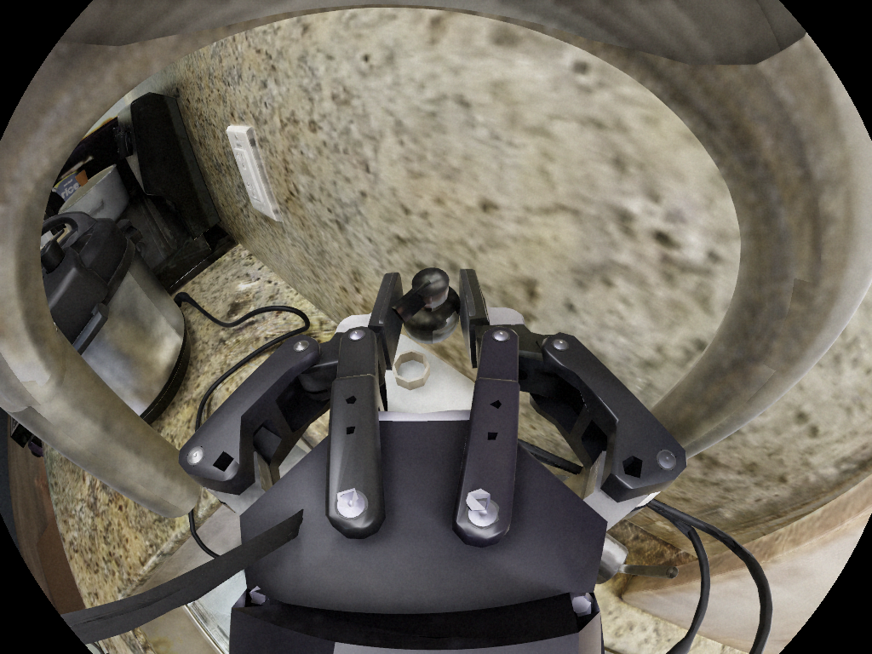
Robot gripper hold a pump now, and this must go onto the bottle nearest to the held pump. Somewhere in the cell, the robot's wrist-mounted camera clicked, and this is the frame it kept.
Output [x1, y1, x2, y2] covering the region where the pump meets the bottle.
[360, 220, 570, 430]
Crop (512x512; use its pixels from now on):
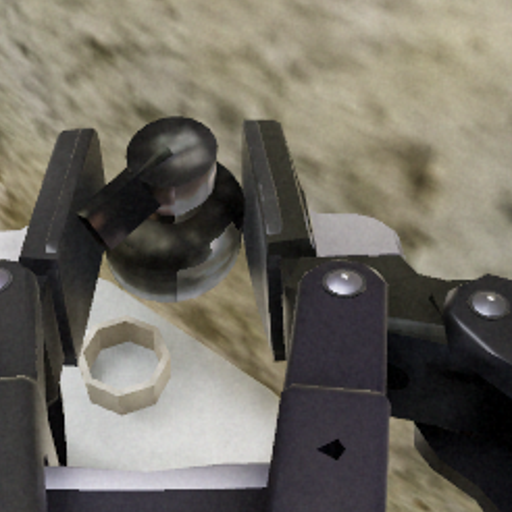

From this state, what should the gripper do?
Swing the pump's back end 10° farther from the camera, pivoting on its bottom. Move the pump 12 mm left and 6 mm closer to the camera. Then slide it straight on.

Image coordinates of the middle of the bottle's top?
(122, 354)

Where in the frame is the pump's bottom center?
(173, 244)

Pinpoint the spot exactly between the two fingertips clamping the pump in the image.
(173, 181)

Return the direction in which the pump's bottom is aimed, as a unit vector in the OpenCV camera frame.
[0.00, 0.46, 0.89]

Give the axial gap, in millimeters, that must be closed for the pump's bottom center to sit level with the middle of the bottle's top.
28 mm

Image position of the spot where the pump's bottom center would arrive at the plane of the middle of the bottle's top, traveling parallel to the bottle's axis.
(176, 327)
